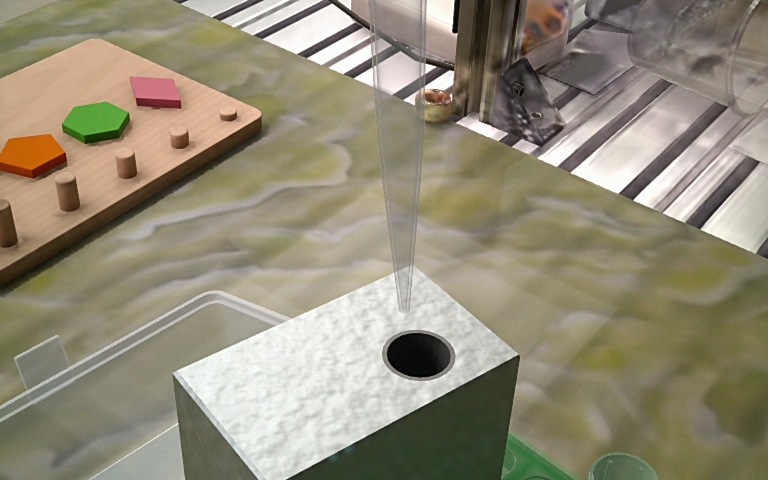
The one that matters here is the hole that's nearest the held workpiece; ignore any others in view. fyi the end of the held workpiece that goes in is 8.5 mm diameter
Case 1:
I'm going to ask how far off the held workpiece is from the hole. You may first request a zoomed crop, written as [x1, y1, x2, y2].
[290, 160, 550, 420]
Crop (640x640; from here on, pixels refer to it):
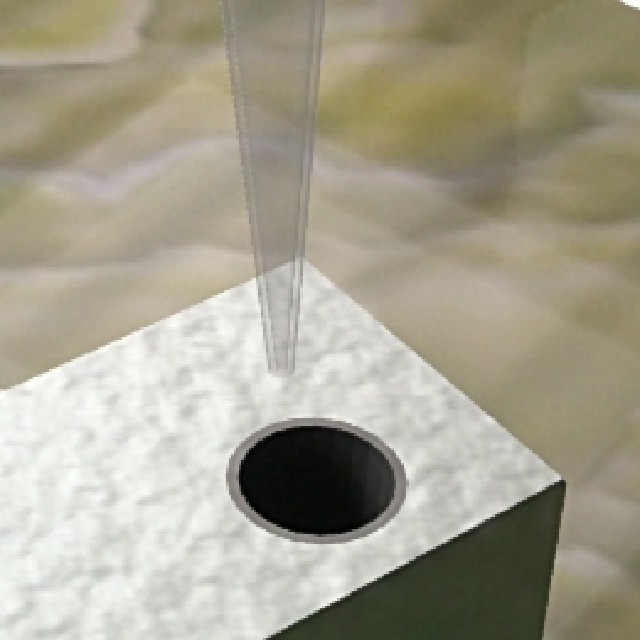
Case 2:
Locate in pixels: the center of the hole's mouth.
x=316, y=479
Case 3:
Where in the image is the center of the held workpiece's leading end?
x=281, y=370
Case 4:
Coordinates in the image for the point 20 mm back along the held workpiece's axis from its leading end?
x=276, y=147
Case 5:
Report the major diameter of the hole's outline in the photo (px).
159
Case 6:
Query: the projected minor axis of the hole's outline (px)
109
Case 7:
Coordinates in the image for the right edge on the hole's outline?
x=396, y=485
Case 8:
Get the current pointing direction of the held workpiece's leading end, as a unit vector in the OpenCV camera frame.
[0.03, 0.87, 0.49]
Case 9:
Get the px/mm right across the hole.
12.5
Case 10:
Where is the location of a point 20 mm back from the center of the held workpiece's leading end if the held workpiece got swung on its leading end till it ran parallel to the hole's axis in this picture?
x=294, y=167
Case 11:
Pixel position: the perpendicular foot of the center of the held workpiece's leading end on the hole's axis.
x=323, y=390
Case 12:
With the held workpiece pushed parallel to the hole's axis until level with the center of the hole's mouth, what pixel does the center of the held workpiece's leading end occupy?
x=275, y=459
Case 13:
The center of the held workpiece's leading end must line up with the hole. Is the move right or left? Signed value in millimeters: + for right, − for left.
3.4
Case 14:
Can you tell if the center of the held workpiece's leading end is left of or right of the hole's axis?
left
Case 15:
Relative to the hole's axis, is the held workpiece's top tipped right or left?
left
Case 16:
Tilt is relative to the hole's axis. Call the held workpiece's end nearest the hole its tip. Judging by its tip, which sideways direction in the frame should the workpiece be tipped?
Left
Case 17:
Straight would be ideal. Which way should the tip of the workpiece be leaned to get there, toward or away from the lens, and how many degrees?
Away from the lens, 8°
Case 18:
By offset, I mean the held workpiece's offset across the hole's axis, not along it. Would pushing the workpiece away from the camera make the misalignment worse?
Yes
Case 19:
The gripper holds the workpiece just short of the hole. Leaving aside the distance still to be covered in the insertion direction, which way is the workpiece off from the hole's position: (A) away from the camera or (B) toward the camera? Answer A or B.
A
